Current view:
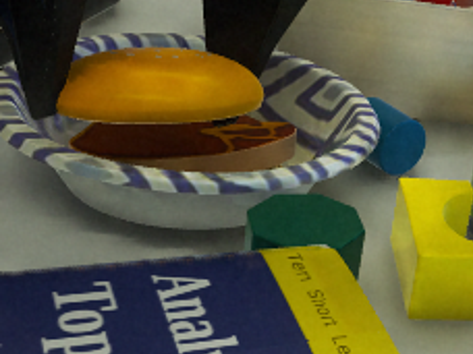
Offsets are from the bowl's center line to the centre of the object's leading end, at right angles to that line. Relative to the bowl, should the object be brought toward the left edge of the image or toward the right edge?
It should be brought toward the right edge.
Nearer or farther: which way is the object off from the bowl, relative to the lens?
Nearer
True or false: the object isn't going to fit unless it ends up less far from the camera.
False
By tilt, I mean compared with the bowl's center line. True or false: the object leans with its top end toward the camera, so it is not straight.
False
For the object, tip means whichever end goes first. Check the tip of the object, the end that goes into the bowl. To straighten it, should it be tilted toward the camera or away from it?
Away from it
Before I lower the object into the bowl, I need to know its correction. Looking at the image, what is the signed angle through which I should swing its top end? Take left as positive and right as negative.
-5°
